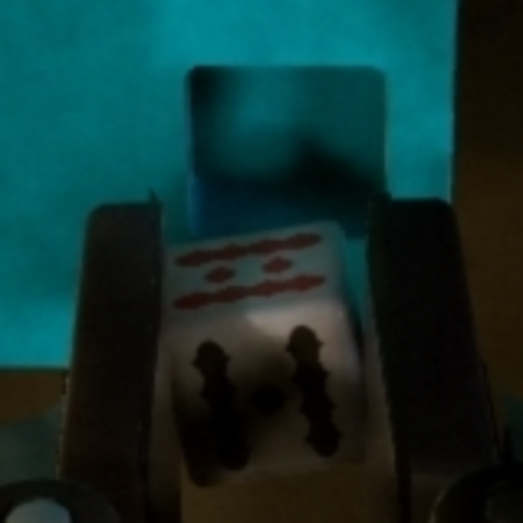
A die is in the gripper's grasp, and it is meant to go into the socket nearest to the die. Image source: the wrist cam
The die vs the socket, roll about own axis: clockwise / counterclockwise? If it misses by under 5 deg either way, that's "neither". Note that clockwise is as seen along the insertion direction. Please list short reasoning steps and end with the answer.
Across its leading end, its midline runs from (174, 322) to (357, 293)
Matched to the socket, that would run from (173, 309) to (358, 306)
So it's rolled about 10° counterclockwise
Final answer: Counterclockwise
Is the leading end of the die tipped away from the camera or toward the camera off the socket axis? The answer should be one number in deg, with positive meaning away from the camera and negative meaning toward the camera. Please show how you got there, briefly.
If it were straight, the die would be seen about 35° from end-on
It's seen about 29° from end-on
Its rear end leans 35 - 29 = 6° toward the camera, so its leading end points away from the camera
Final answer: 6
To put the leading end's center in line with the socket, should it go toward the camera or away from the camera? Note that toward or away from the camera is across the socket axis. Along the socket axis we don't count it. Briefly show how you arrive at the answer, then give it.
Leading end at (265, 307), socket at (287, 155)
Gap along the axis ≈ 10.0 mm
Pushed straight in, it lands at (267, 244)
Its miss has a component of 90.0 px away from the camera
Scale that way ≈ 9.48 px/mm
Offset = 90.0 / 9.48 = 9.5 mm
Final answer: Toward
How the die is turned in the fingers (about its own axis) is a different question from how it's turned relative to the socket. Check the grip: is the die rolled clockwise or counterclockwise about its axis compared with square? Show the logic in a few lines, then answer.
Across its leading end, its midline runs from (174, 322) to (357, 293)
Square in the fingers, that would run from (173, 310) to (358, 305)
So it's rolled about 9° counterclockwise
Final answer: Counterclockwise
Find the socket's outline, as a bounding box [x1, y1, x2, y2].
[182, 66, 390, 239]
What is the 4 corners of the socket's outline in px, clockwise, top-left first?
(182, 66), (390, 67), (387, 239), (188, 239)
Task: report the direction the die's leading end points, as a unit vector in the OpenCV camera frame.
[-0.06, -0.47, 0.88]
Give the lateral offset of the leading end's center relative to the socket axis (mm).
9.6 mm
